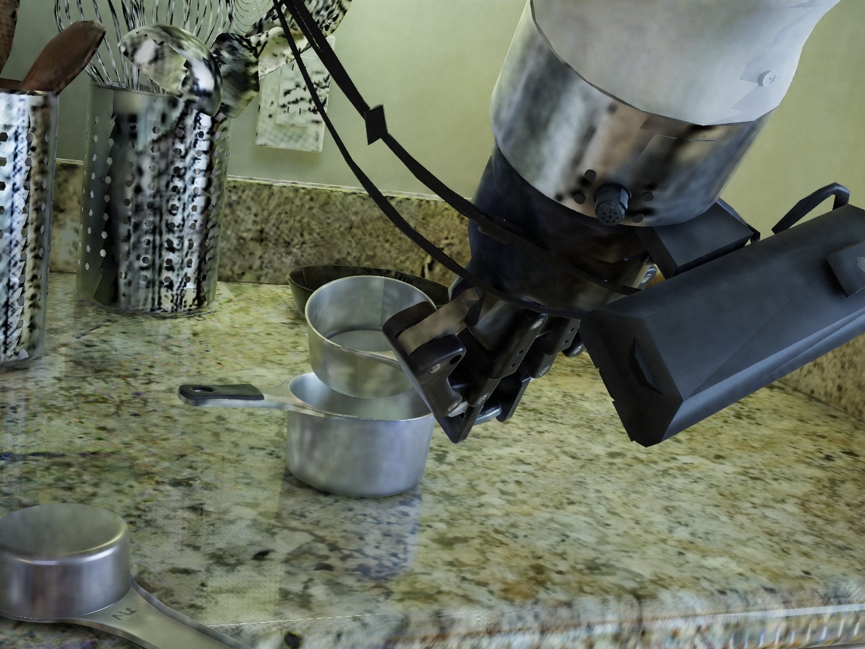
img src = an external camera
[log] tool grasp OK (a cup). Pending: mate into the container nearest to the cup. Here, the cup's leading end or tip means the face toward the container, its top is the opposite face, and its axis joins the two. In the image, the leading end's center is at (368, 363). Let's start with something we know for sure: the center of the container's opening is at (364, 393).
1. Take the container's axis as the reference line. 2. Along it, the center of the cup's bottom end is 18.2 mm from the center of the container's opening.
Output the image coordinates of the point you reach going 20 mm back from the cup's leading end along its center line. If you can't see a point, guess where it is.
(370, 334)
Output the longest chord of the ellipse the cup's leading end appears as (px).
115
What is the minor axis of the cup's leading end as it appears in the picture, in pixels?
71
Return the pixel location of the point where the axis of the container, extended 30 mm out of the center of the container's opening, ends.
(371, 342)
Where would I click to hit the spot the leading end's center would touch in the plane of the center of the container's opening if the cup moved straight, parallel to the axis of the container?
(364, 394)
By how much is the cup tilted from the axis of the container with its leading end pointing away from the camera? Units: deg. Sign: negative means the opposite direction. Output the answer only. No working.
22
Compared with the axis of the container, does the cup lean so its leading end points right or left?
right
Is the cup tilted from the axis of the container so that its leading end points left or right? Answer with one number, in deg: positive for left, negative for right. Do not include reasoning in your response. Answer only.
-3
